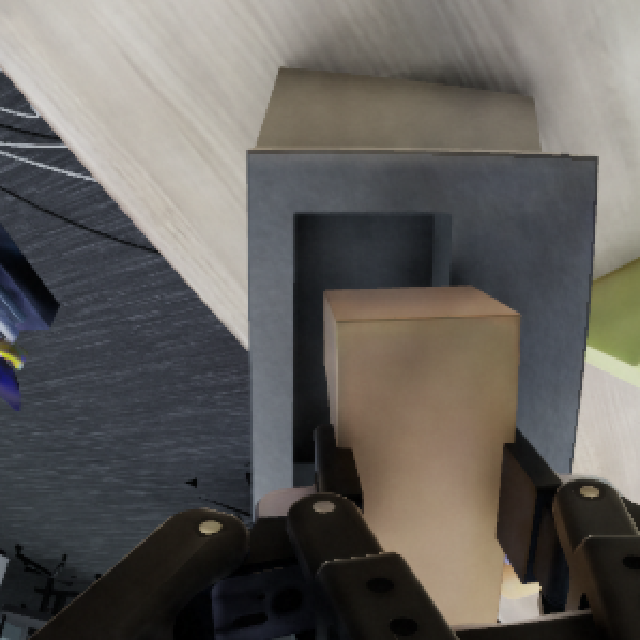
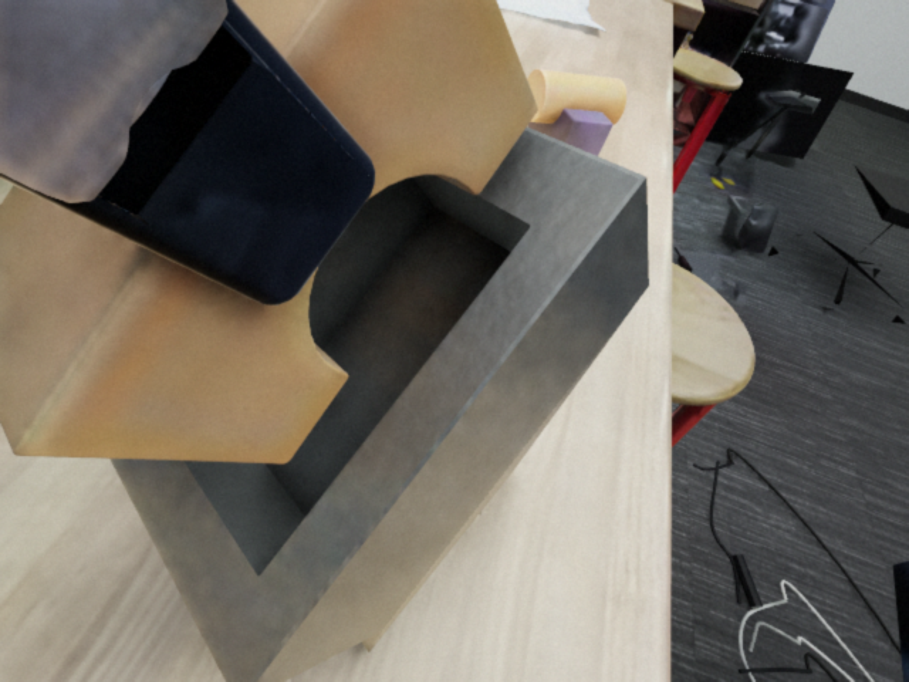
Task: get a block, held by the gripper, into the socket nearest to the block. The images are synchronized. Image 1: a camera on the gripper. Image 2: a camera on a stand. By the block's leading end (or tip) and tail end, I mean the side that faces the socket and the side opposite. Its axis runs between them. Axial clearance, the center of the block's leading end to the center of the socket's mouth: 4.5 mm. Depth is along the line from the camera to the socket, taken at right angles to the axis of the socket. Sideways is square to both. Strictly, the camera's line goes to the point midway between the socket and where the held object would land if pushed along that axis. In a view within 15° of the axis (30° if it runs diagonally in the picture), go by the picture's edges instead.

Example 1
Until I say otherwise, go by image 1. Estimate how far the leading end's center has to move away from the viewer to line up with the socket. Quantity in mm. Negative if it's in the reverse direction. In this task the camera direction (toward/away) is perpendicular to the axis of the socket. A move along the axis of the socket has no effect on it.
-18
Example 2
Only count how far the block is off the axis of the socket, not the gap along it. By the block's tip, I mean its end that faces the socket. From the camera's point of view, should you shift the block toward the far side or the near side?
The near side
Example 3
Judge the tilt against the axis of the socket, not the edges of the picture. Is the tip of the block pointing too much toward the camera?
No
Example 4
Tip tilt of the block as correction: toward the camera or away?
As correction, the tip should be tilted 2° toward the camera.
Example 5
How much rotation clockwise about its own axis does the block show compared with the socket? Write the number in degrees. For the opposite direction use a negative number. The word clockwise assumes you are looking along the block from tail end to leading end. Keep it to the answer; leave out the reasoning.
-1
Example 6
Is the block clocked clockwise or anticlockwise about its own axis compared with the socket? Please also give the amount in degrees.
Anticlockwise, 1°
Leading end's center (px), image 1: [396, 431]
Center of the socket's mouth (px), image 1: [370, 364]
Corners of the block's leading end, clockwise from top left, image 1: [322, 288], [471, 284], [459, 552], [325, 561]
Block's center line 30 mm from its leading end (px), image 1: [418, 478]
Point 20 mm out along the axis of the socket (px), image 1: [379, 390]
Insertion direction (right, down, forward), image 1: [0.01, -0.19, 0.98]
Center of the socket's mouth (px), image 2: [330, 340]
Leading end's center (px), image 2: [348, 245]
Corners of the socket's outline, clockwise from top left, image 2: [388, 146], [532, 224], [258, 579], [166, 434]
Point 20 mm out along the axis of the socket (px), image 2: [251, 303]
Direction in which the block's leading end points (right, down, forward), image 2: [0.42, 0.26, 0.87]
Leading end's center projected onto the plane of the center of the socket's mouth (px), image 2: [361, 255]
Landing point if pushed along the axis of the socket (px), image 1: [394, 424]
